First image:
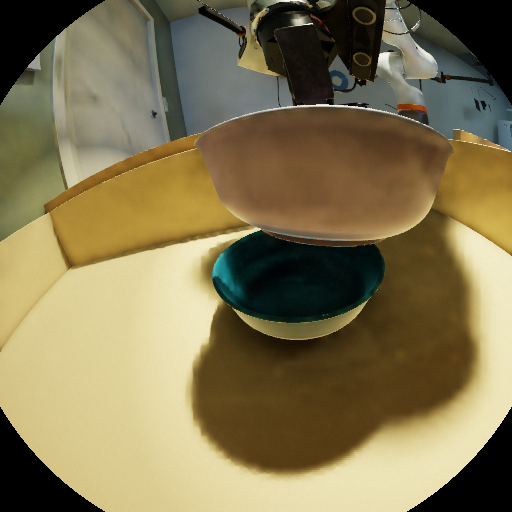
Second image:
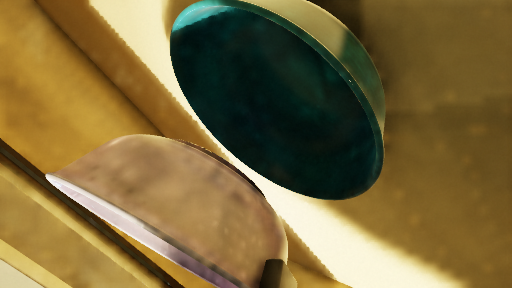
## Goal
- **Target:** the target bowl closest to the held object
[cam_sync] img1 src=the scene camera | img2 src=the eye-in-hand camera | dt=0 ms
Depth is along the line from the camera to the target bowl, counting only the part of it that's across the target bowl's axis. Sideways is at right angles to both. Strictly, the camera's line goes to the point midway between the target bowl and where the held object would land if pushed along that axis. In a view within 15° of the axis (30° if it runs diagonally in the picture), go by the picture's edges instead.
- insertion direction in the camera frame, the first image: [0.17, 0.86, 0.48]
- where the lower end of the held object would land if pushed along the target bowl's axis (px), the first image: (324, 273)
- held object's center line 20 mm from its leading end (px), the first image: (325, 184)
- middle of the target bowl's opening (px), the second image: (260, 121)
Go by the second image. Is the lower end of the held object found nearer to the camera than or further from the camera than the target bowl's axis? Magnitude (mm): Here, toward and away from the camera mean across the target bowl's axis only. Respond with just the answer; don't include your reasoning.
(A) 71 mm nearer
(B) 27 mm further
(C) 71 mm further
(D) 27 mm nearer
B
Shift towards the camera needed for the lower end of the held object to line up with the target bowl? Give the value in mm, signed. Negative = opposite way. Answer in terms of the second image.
27
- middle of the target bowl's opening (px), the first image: (297, 255)
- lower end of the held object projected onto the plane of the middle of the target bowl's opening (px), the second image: (246, 140)
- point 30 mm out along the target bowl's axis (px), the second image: (222, 164)
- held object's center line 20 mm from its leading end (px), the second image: (191, 212)
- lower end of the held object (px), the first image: (324, 223)
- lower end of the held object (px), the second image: (212, 179)
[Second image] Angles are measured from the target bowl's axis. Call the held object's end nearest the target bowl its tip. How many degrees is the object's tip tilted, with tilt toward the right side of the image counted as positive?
-8°
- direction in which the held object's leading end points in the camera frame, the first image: [0.06, 0.92, 0.40]
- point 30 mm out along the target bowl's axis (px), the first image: (293, 213)
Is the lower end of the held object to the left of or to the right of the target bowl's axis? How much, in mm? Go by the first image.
17 mm right
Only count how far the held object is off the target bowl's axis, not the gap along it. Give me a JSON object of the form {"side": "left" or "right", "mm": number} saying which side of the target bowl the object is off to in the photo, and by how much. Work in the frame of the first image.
{"side": "right", "mm": 17}
